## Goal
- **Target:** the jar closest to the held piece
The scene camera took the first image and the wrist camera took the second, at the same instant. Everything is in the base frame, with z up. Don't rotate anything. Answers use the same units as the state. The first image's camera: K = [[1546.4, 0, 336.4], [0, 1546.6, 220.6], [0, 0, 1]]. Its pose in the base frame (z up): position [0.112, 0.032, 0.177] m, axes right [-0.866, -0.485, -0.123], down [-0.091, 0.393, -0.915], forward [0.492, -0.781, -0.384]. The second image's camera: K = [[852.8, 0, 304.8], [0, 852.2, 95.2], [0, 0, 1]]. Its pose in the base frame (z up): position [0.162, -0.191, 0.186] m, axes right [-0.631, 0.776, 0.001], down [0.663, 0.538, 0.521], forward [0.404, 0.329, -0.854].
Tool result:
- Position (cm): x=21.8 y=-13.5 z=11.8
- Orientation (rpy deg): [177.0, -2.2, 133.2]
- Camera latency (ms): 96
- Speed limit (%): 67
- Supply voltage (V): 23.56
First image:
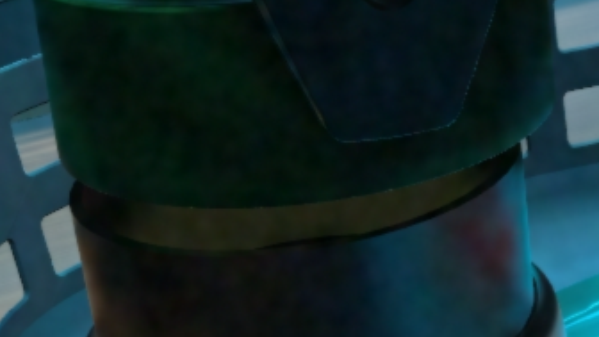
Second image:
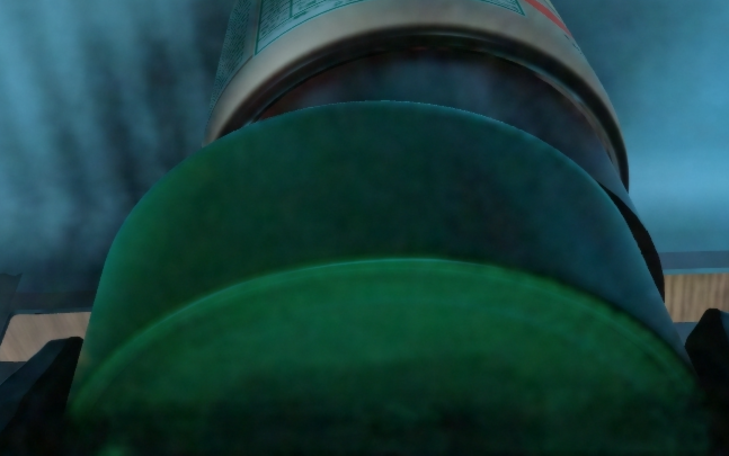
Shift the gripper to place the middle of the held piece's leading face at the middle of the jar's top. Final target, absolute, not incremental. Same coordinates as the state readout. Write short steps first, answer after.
Now at x=21.8 y=-13.5 z=11.8
Move by x=-0.3 y=0.9 z=-0.3
x: 21.8 - 0.3 = 21.5
y: -13.5 + 0.9 = -12.6
z: 11.8 - 0.3 = 11.5
=> x=21.5 y=-12.6 z=11.5
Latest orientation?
[177.0, -2.2, 133.2]
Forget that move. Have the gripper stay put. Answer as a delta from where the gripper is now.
x=0.0 y=0.0 z=0.0
